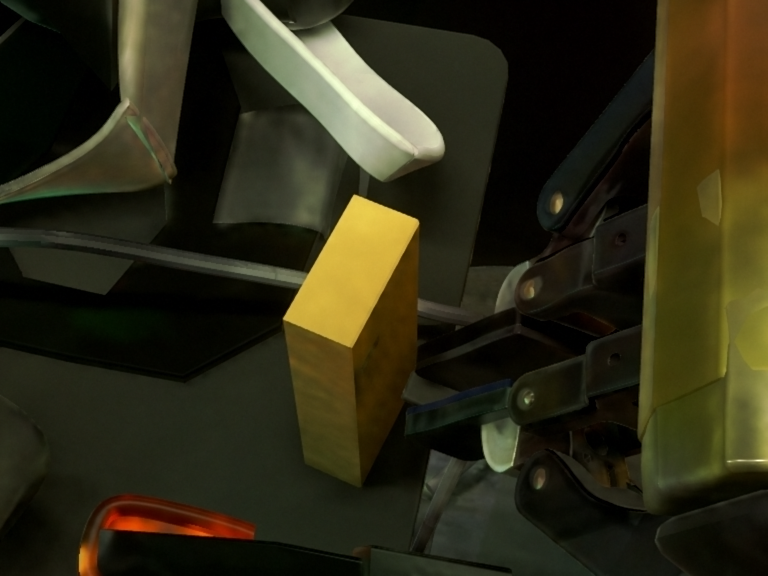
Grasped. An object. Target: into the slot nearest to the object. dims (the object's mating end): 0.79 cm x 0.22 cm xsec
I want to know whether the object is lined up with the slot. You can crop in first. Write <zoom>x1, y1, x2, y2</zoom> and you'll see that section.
<zoom>350, 310, 470, 430</zoom>
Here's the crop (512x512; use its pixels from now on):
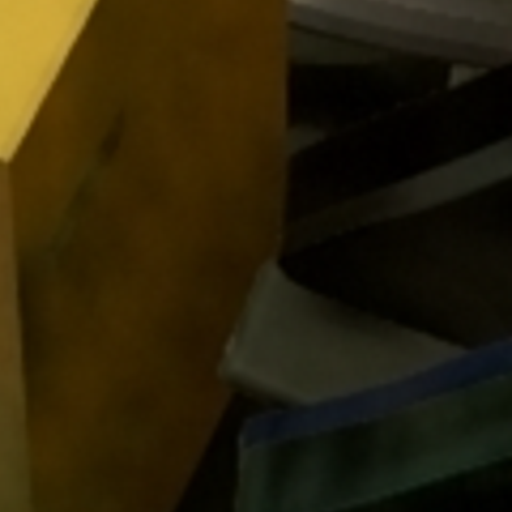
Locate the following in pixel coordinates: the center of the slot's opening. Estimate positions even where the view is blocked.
(86, 188)
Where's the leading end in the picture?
(242, 315)
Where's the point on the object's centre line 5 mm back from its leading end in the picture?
(323, 353)
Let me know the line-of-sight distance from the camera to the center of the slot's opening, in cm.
33.4 cm
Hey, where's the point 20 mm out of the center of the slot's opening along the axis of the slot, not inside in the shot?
(423, 329)
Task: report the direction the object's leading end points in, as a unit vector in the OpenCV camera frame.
[-0.90, -0.42, -0.11]
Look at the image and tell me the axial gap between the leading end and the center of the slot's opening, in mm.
9 mm
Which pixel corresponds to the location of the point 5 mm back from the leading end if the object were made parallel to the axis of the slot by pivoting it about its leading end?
(324, 350)
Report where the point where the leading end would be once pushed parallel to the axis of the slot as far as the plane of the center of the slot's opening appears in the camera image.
(93, 252)
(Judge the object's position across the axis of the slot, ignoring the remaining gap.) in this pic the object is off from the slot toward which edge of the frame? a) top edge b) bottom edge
b
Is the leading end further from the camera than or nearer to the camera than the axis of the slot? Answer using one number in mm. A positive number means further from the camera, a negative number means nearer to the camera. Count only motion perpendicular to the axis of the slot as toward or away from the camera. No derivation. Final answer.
+8
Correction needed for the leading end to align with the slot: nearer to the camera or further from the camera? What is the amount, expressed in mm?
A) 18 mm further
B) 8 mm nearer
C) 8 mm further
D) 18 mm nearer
B
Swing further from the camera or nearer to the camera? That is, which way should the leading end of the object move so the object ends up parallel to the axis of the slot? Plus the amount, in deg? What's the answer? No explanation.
further, 19°
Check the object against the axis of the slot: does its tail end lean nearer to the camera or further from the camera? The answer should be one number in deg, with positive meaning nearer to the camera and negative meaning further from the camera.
-19
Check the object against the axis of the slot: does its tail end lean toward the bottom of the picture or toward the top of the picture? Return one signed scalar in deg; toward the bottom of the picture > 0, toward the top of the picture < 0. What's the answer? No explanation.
+2
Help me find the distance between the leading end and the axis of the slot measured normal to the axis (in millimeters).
9 mm
